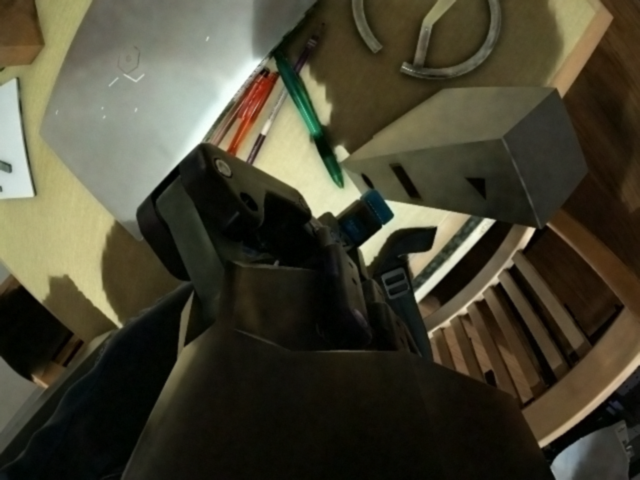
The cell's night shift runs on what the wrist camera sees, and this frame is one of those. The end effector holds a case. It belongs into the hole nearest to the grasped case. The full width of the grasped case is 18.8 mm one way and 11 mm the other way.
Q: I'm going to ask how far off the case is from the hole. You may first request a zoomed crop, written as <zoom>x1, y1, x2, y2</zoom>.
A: <zoom>310, 130, 430, 250</zoom>
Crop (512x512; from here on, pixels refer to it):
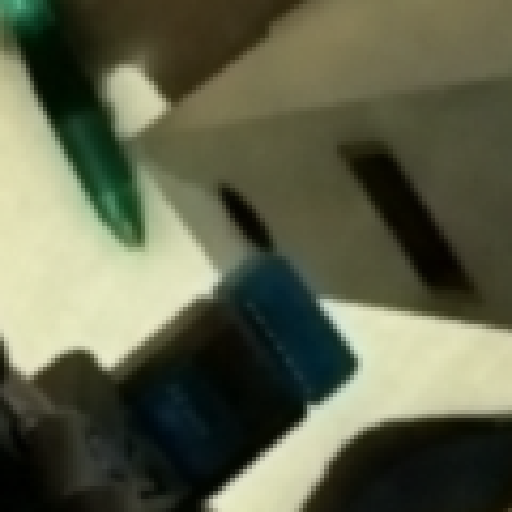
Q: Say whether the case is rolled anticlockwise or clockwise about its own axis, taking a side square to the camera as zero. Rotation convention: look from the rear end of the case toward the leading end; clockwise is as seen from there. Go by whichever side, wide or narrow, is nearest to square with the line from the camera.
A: Clockwise
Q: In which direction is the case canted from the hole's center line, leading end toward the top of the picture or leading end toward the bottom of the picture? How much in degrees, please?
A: Up, 1 deg
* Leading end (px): (311, 307)
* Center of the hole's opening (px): (410, 223)
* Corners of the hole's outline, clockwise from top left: (344, 156), (389, 153), (477, 293), (428, 287)
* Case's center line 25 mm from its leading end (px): (161, 431)
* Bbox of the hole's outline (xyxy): [344, 153, 477, 293]
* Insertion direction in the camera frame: [0.79, -0.62, 0.05]
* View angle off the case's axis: 75 deg
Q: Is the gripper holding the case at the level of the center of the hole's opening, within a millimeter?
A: No
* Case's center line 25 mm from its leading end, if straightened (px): (159, 428)
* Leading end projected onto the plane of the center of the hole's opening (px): (412, 226)
